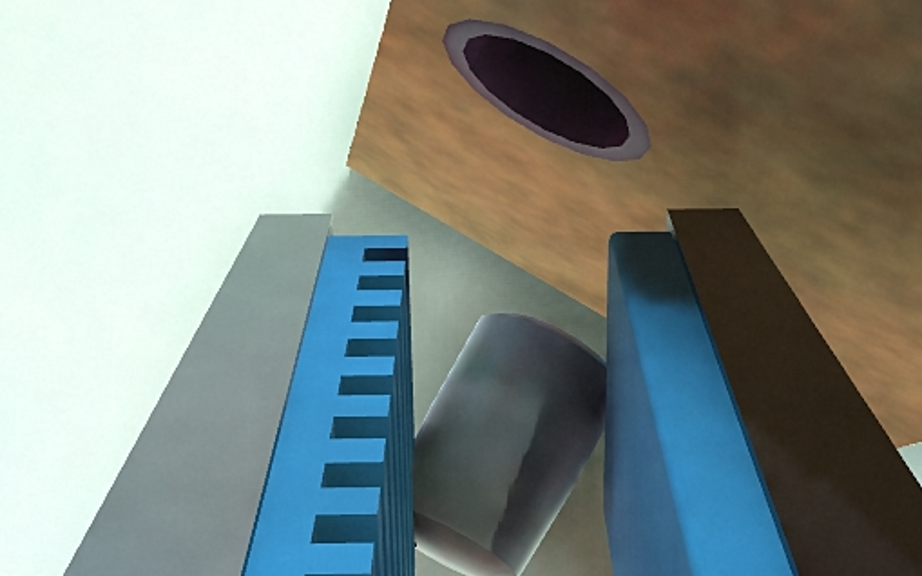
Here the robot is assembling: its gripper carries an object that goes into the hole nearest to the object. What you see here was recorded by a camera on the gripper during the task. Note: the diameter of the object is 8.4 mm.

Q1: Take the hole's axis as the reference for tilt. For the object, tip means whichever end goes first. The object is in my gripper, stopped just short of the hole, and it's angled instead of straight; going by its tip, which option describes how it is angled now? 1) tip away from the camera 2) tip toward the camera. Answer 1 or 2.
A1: 1
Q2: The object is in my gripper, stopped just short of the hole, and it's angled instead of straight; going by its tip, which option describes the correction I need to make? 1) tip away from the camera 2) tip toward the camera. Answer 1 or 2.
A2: 2
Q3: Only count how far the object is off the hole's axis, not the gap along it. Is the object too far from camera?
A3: Yes
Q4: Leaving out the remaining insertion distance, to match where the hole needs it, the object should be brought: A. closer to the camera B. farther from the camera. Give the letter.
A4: A
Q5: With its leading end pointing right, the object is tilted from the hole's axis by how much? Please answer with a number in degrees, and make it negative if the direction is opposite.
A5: 0
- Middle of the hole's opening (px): (546, 93)
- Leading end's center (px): (554, 349)
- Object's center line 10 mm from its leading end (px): (465, 513)
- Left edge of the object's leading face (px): (483, 309)
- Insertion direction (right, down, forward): [0.47, -0.86, 0.17]
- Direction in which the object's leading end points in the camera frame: [0.46, -0.85, 0.24]
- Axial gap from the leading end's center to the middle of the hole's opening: 11.2 mm
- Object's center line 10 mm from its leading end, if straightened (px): (463, 514)
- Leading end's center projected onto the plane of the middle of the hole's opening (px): (652, 171)
